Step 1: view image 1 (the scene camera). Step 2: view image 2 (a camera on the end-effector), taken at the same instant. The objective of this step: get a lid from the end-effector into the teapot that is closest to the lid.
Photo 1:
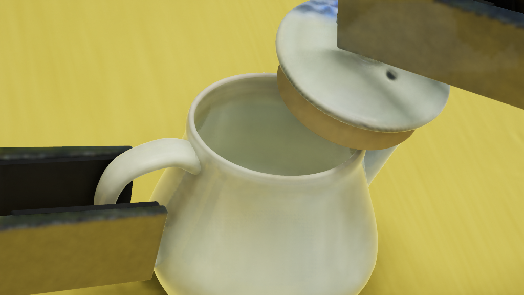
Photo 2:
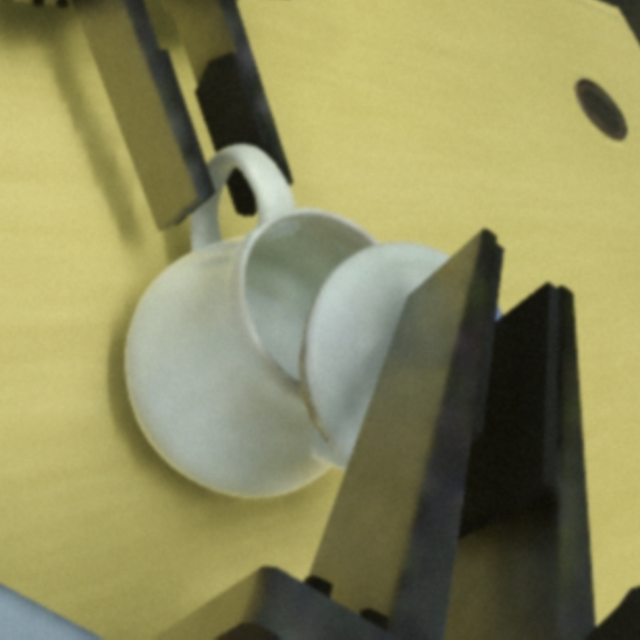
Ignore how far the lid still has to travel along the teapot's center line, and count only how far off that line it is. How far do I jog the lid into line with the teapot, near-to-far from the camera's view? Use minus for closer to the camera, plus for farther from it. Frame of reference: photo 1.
-11 mm
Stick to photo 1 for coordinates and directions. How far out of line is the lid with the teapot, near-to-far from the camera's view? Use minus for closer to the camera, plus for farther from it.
+11 mm
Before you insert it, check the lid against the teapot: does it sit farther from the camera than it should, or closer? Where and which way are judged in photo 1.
Farther
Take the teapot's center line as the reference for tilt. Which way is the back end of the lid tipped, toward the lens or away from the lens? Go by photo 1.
Toward the lens
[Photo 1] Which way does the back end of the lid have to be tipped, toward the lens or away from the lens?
Away from the lens
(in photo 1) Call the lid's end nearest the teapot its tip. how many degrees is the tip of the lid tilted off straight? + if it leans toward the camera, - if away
-8°
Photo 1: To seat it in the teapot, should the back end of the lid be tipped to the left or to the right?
left
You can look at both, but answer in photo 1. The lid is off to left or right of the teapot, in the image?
Right
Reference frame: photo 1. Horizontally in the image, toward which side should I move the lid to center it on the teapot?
The left.
